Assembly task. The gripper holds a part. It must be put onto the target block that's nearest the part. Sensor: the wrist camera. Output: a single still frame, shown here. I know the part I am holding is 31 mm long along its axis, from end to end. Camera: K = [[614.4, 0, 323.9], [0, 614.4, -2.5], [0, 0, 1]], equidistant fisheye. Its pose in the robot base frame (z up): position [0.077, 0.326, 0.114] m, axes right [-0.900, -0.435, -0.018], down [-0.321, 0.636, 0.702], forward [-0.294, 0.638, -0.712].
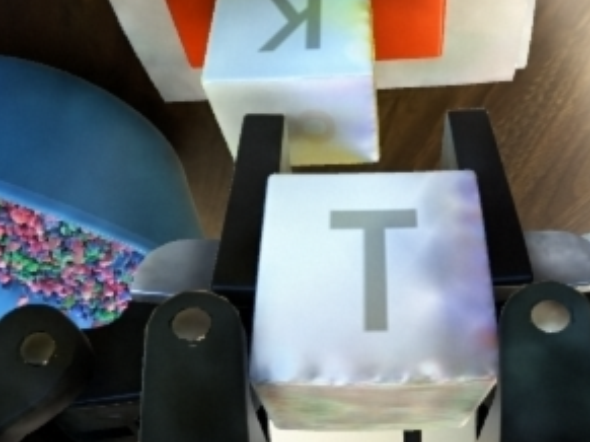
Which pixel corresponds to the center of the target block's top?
(296, 128)
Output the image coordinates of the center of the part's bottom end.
(370, 223)
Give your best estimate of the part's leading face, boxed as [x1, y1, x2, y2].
[266, 166, 476, 264]
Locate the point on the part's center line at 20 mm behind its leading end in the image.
(371, 340)
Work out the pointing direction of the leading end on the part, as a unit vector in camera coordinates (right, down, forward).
[0.03, -0.62, 0.79]
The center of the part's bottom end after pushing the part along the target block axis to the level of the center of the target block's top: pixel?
(367, 114)
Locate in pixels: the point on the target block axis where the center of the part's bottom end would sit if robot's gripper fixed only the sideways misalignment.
(291, 233)
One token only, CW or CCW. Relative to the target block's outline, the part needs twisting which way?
CCW
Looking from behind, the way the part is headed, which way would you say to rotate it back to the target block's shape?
Counterclockwise.
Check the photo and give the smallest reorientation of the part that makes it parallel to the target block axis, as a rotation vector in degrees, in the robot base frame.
[-6, -3, 0]
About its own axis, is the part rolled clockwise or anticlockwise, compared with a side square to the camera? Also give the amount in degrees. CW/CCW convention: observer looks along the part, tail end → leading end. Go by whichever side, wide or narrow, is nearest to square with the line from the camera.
2 deg clockwise
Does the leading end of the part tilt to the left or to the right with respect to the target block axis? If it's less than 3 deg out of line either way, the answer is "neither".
neither
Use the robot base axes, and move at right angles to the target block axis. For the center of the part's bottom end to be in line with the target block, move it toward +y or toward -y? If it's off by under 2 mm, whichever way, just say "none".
+y
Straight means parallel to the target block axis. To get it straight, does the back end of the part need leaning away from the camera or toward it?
Away from the camera
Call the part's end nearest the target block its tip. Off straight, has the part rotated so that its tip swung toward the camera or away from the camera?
Away from the camera
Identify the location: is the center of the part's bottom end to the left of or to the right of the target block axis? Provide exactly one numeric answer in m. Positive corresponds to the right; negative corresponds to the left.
0.013
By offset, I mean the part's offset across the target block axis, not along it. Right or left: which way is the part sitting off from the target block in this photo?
right
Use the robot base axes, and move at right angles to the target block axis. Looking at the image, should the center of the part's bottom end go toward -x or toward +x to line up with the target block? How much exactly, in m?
0.009 m +x
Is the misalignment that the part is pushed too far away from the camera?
No
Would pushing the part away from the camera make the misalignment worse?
No
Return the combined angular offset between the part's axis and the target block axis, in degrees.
7
